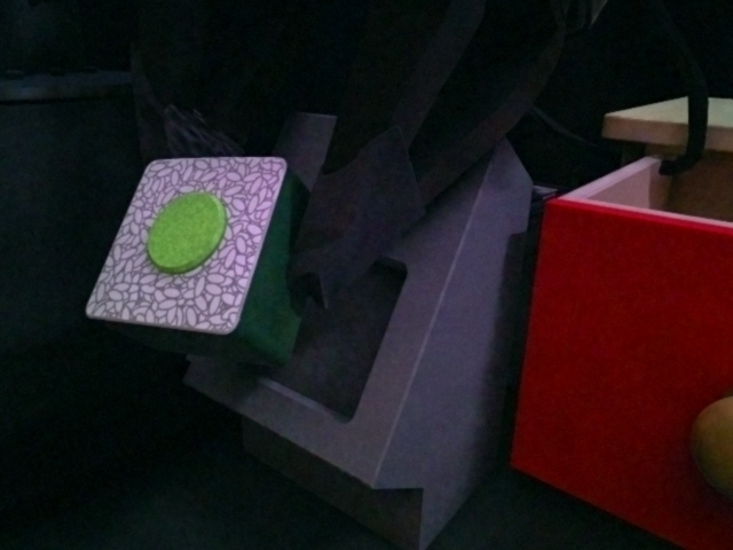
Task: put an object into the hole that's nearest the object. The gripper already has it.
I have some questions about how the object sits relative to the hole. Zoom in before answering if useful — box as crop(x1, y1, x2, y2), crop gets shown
crop(20, 60, 440, 480)
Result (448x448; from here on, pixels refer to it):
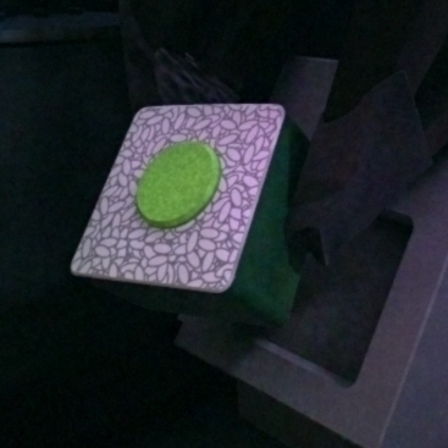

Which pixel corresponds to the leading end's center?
[236, 234]

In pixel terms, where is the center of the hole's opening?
[317, 276]

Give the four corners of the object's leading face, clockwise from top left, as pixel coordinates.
[196, 157], [334, 159], [287, 330], [139, 308]

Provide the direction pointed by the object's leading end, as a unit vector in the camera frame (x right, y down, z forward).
[0.35, 0.42, 0.84]

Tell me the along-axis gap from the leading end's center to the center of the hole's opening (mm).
25

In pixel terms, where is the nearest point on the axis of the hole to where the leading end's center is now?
[250, 249]

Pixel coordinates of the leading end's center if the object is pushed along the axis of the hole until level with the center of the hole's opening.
[304, 263]

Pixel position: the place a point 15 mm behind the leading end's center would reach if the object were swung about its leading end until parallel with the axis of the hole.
[185, 212]

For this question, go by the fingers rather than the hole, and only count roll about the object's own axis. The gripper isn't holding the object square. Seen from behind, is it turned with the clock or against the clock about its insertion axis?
It's turned against the clock.

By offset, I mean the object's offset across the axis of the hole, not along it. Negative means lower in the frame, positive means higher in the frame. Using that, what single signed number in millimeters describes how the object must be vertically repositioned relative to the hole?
-2 mm

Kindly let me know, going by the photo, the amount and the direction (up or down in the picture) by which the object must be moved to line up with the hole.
Down, 2 mm

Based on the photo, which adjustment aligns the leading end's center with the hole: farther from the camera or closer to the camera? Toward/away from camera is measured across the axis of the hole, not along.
Closer

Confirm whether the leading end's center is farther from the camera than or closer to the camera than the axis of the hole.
Farther

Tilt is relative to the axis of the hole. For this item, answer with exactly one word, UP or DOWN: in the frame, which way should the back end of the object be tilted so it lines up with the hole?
DOWN

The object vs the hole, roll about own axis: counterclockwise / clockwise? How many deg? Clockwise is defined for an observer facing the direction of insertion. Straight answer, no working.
14° counterclockwise

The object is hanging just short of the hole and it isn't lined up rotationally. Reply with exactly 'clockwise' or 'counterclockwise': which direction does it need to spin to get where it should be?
clockwise

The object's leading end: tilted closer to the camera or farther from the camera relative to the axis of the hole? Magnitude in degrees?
6° farther

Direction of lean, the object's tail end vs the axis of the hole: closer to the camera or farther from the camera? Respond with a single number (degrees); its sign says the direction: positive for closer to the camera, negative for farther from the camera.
6

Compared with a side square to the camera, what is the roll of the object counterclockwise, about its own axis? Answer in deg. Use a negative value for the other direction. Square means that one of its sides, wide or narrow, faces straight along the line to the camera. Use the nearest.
27
